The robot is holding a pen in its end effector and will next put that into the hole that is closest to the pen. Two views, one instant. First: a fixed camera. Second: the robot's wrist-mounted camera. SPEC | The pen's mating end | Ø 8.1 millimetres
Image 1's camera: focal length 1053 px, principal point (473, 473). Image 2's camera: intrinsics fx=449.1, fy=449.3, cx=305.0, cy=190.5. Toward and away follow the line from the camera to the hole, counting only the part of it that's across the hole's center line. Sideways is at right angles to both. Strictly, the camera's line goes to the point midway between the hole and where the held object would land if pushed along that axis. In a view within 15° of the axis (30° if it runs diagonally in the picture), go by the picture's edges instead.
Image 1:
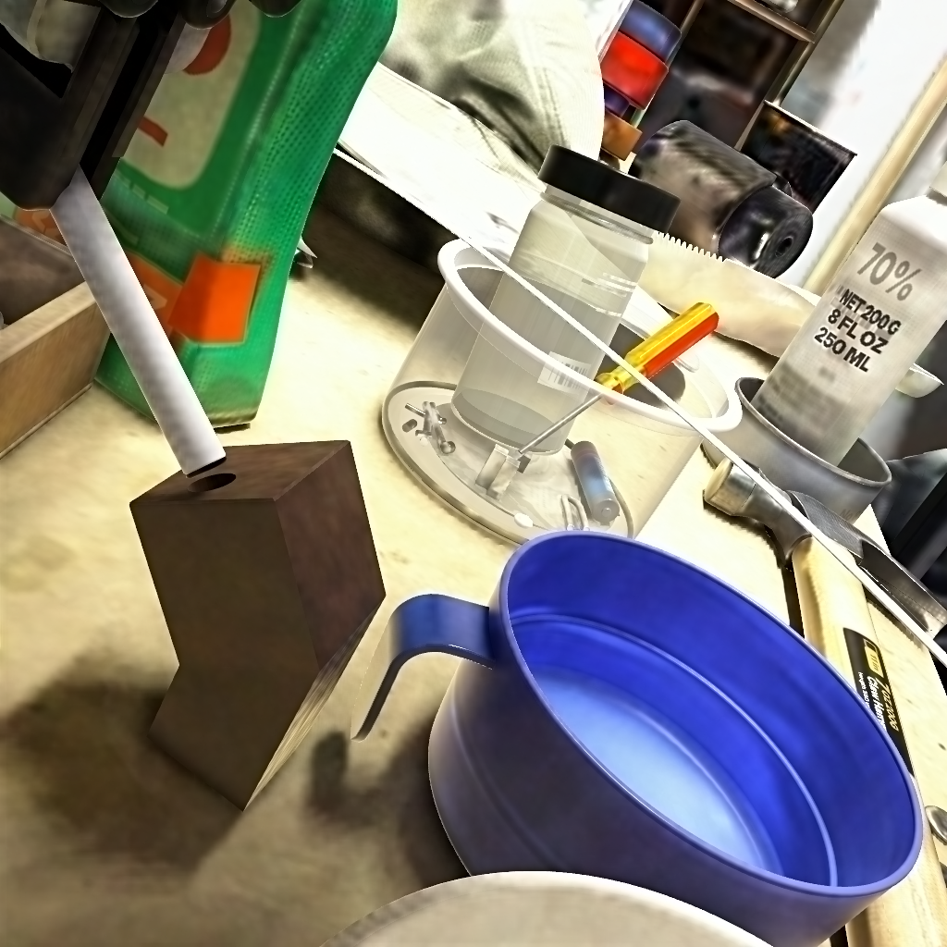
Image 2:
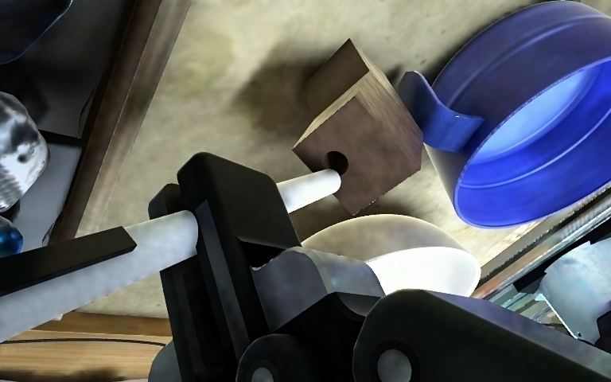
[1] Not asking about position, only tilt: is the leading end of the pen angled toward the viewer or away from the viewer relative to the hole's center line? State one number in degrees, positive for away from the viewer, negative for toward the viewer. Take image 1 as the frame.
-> -16.0
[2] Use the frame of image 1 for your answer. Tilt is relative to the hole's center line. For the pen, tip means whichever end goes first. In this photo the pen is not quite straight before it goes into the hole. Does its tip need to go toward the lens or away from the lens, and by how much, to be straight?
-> Away from the lens, 16.0°
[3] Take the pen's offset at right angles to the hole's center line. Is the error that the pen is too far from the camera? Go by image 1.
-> No
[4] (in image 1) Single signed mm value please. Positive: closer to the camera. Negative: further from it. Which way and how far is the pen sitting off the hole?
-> 4.6
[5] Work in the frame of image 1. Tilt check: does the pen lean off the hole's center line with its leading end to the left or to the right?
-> right
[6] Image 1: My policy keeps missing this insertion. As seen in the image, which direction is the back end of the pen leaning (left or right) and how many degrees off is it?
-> Left, 10.7 degrees
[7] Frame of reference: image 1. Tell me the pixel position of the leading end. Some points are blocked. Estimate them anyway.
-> (208, 470)
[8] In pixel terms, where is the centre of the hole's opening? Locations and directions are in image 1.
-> (212, 482)
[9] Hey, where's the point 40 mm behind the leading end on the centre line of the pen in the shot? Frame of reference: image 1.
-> (105, 266)
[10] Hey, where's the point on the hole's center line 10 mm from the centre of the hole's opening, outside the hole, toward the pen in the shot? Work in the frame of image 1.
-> (197, 432)
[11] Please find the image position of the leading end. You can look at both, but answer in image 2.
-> (330, 180)
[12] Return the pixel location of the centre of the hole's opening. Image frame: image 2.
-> (334, 163)
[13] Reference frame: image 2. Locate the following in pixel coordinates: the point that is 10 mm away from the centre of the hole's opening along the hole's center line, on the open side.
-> (328, 176)
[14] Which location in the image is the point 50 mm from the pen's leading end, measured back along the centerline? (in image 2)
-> (258, 207)
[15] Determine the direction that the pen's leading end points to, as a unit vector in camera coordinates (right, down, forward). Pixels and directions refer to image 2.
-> [0.38, -0.14, 0.91]
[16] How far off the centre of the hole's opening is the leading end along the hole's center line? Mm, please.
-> 3.8 mm
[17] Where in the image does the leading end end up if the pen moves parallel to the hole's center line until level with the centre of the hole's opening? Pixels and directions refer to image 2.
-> (332, 176)
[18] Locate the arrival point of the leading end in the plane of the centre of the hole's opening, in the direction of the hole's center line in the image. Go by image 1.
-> (213, 489)
